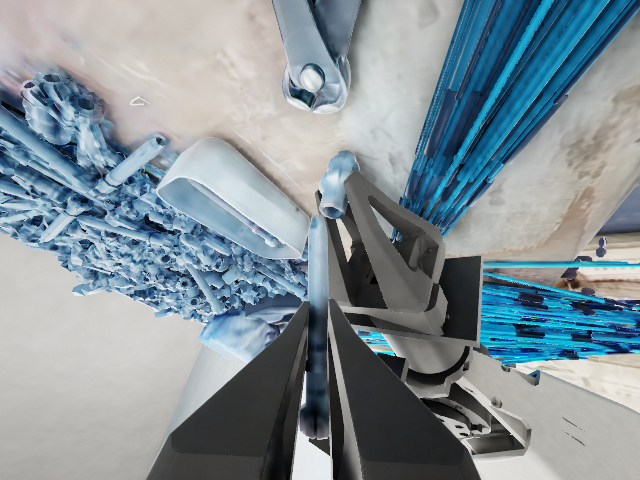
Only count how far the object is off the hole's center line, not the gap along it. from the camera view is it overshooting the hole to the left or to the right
to the left

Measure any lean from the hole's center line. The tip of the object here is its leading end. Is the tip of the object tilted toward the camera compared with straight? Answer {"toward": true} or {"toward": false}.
{"toward": true}

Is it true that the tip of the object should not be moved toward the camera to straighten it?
Yes

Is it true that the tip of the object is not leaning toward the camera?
No

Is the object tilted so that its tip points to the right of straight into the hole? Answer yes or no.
no

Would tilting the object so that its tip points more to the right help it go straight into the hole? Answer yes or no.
yes
